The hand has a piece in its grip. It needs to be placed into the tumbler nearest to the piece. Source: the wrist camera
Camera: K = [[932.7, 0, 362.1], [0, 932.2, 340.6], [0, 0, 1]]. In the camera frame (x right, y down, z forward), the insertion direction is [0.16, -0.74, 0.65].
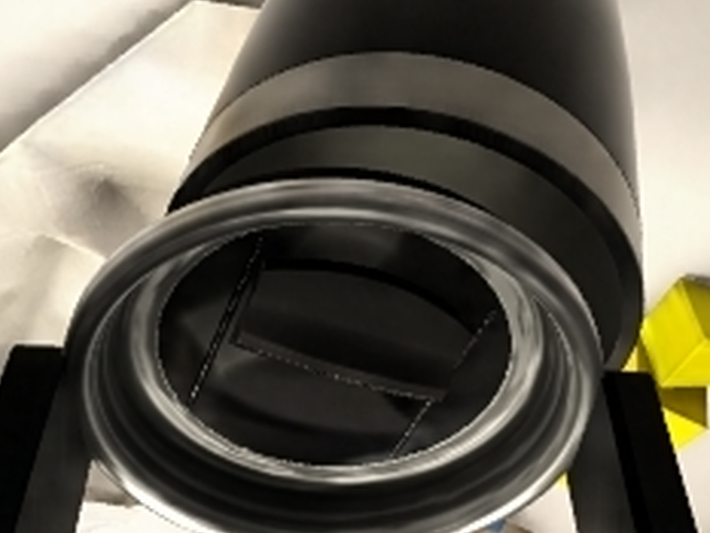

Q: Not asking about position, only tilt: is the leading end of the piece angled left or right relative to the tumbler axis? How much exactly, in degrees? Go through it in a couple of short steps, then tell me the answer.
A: Leading end at (335, 351)
10 mm back along its center line: (333, 405)
If it were straight, that would be at (321, 407)
The difference has a component of 11.1 px right
At about 7.48 px/mm, that's 11.1 / 7.48 = 1.5 mm
Its tail end leans asin(1.5 / 10) = 9° that way, so its leading end points left
Final answer: left, 9°
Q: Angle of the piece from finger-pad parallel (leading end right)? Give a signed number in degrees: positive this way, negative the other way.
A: 0
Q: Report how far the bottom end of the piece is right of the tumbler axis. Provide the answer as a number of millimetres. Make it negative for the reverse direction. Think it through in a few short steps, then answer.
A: Leading end at (335, 351), tumbler at (393, 311)
Gap along the axis ≈ 9.3 mm
Pushed straight in, it lands at (346, 303)
Its miss has a component of 47.4 px left
Scale that way ≈ 6.79 px/mm
Offset = 47.4 / 6.79 = 7.0 mm
Final answer: -7.0
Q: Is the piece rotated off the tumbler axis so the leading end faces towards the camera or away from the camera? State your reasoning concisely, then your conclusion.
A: If it were straight, the piece would be seen about 50° from end-on
It's seen about 46° from end-on
Its tail end leans 50 - 46 = 4° towards the camera, so its leading end points away from the camera
Final answer: away
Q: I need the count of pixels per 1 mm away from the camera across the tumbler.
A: 4.6
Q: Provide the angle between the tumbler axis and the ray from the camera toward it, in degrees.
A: 47°
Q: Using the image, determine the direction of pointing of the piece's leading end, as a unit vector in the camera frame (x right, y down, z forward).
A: [0.00, -0.71, 0.71]
